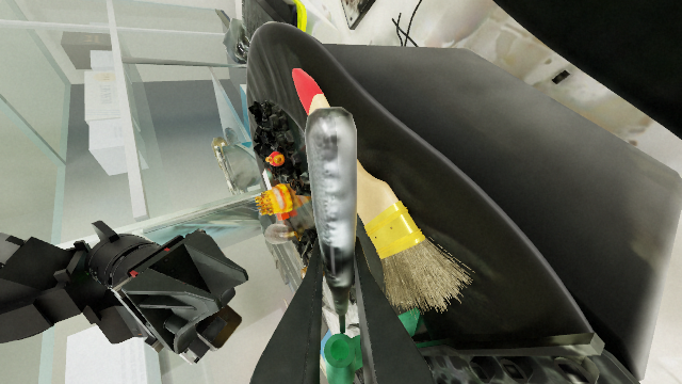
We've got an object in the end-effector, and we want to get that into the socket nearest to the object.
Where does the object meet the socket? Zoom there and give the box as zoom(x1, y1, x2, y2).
zoom(290, 274, 400, 384)
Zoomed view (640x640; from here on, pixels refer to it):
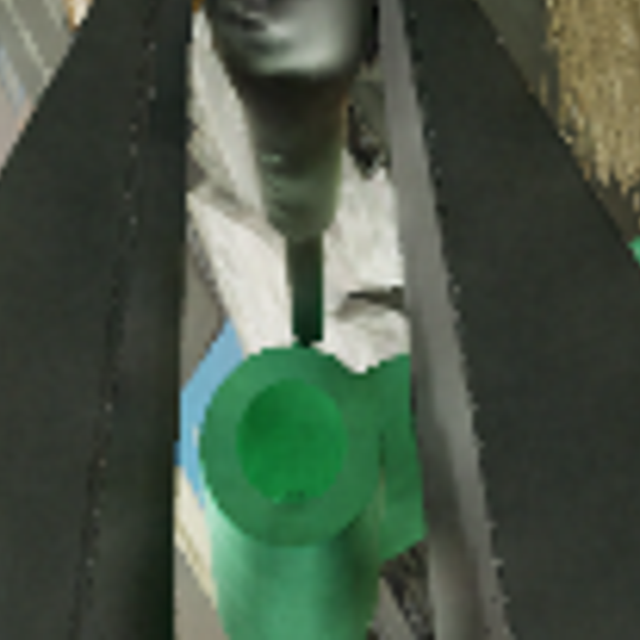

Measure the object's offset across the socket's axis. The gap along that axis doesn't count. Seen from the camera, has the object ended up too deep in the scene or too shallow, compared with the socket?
Too deep

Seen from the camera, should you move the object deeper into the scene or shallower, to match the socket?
Shallower

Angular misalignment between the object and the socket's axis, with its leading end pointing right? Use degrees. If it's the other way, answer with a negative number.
1

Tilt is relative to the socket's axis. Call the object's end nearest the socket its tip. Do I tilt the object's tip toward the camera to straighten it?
No.

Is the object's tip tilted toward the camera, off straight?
Yes.

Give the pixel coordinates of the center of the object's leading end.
[308, 330]

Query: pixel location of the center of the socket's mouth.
[291, 439]

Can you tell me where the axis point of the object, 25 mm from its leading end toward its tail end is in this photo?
[300, 192]

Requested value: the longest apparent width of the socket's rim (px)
124

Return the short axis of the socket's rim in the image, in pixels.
109

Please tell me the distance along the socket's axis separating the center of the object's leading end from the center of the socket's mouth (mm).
3.8

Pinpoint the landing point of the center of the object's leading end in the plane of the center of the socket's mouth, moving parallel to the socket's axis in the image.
[308, 346]
